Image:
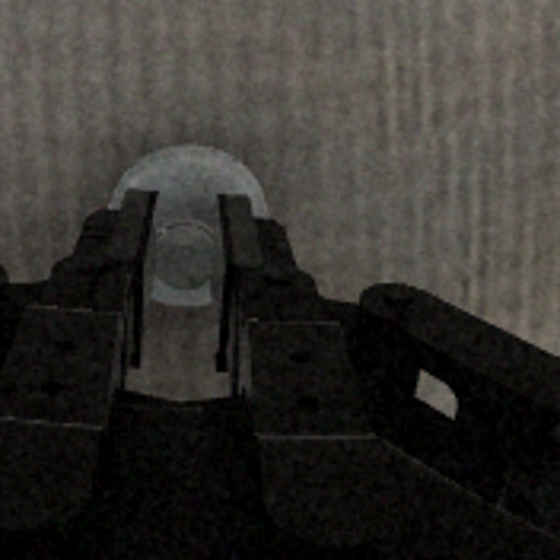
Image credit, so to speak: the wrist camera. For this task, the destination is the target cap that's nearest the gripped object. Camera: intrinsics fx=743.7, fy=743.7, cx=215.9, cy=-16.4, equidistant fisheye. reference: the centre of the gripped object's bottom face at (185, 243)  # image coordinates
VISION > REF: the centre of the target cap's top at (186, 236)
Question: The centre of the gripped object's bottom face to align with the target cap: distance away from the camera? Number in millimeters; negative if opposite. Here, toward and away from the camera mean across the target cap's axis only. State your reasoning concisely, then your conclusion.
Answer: Leading end at (185, 243), target cap at (186, 236)
Gap along the axis ≈ 4.4 mm
Pushed straight on, it lands at (186, 236)
Its miss has a component of 0.3 px nearer to the camera
Scale that way ≈ 4.0 px/mm
Offset = 0.3 / 4.0 = 0.1 mm
Answer: 0.1
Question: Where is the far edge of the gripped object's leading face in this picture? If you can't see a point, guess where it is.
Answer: (183, 269)
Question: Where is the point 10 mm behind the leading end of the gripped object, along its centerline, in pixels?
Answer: (183, 267)
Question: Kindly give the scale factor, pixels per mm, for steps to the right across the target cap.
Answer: 4.4
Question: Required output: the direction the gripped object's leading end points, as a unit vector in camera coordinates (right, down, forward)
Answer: [0.00, -0.19, 0.98]
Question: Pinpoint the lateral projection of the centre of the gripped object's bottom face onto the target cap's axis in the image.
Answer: (186, 244)
